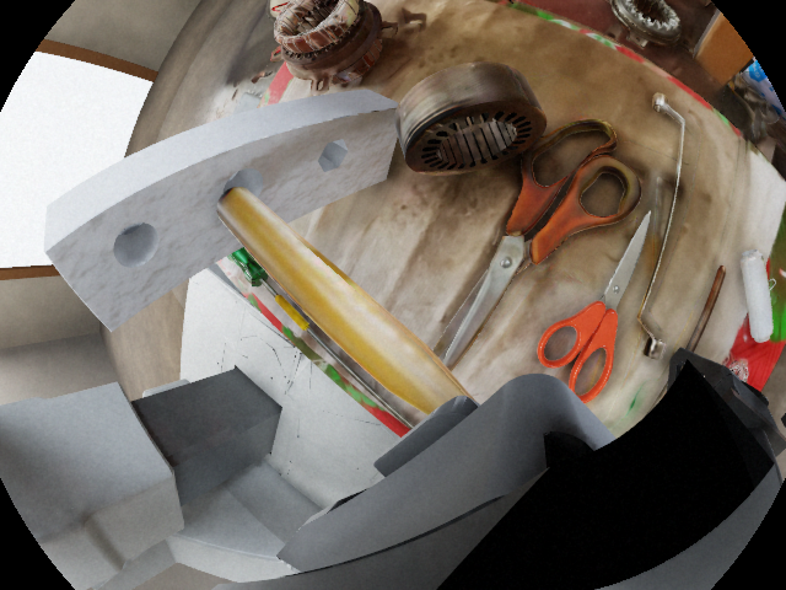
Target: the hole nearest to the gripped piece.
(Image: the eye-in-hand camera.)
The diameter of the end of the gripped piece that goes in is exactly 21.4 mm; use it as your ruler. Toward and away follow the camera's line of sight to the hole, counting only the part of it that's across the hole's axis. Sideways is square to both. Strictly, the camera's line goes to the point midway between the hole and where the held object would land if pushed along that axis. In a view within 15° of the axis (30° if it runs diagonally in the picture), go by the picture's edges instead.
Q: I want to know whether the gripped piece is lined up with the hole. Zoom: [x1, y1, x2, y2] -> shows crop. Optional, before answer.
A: [170, 120, 370, 320]
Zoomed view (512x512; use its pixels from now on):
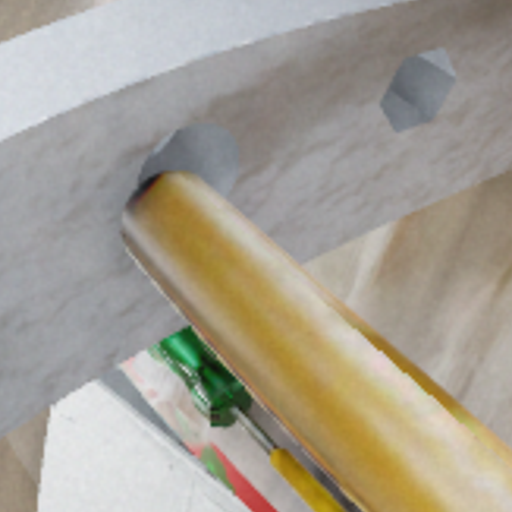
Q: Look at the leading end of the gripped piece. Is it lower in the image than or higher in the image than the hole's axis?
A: Lower
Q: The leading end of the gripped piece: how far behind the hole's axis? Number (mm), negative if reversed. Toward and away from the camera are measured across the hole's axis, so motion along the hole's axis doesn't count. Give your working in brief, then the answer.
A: Leading end at (159, 208), hole at (189, 178)
Gap along the axis ≈ 7.0 mm
Pushed straight in, it lands at (145, 193)
Its miss has a component of 19.9 px toward the viewer
Scale that way ≈ 3.44 px/mm
Offset = 19.9 / 3.44 = 5.8 mm
=> -5.8
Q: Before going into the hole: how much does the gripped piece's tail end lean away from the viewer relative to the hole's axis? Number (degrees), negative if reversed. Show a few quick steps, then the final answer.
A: Leading end at (159, 208)
50 mm back along its center line: (294, 352)
If it were straight, that would be at (288, 353)
The difference has a component of 3.8 px away from the viewer
At about 3.35 px/mm, that's 3.8 / 3.35 = 1.1 mm
Its tail end leans asin(1.1 / 50) = 1° that way, so its leading end points toward the viewer
=> 1
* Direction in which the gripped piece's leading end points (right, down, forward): [-0.73, -0.64, 0.23]
